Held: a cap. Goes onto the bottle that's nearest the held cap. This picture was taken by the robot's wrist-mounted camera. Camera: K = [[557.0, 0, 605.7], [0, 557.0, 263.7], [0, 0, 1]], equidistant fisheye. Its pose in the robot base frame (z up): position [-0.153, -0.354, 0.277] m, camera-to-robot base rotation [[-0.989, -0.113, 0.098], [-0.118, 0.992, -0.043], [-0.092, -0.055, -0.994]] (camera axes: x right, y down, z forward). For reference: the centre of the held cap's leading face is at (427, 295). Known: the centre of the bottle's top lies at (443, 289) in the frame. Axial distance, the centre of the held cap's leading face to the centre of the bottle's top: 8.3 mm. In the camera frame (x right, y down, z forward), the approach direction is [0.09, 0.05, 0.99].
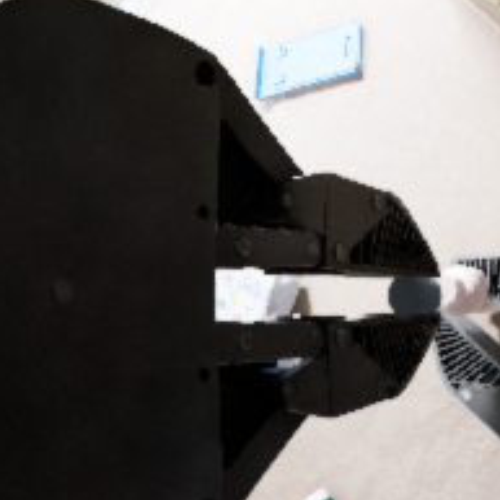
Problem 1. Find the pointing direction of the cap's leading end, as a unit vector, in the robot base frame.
[-0.24, -0.03, -0.97]

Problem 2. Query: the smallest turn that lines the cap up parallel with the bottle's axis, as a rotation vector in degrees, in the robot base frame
[2, -14, 0]

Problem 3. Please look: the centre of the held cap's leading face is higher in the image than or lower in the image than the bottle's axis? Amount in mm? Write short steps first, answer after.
Leading end at (427, 295), bottle at (443, 289)
Gap along the axis ≈ 8.3 mm
Pushed straight on, it lands at (435, 295)
Its miss has a component of 6.1 px toward the bottom of the picture
Scale that way ≈ 2.56 px/mm
Offset = 6.1 / 2.56 = 2.4 mm
Answer: Lower, 2.4 mm

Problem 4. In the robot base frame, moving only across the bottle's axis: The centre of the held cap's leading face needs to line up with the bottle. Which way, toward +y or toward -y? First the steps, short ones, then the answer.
Move toward the bottom of the picture ≈ -2.4 mm, along [-0.11, 0.99, 0.00]
Move further from the camera ≈ -3.2 mm, along [0.99, 0.11, 0.00]
y: -2.4 × 0.99 + -3.2 × 0.11 = -2.7 mm
Answer: -y

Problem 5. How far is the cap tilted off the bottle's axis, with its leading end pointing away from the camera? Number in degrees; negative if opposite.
-14

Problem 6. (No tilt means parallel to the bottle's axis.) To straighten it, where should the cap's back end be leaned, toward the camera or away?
It should be leaned toward the camera.

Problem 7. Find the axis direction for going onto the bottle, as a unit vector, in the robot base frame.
[0.00, 0.00, -1.00]

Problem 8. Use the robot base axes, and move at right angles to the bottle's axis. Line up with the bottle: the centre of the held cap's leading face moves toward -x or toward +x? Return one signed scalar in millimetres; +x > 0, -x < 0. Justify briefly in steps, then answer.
Move toward the bottom of the picture ≈ -2.4 mm, along [-0.11, 0.99, 0.00]
Move further from the camera ≈ -3.2 mm, along [0.99, 0.11, 0.00]
x: -2.4 × -0.11 + -3.2 × 0.99 = -2.9 mm
Answer: -2.9

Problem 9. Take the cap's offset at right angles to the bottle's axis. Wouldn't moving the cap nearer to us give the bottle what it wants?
Yes
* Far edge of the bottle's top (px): (429, 289)
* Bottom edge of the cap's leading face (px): (427, 316)
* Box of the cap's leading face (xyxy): [412, 275, 443, 315]
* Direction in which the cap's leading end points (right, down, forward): [0.33, 0.05, 0.94]
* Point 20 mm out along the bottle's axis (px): (422, 289)
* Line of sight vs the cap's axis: 38 degrees
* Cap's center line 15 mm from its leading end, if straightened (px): (410, 295)
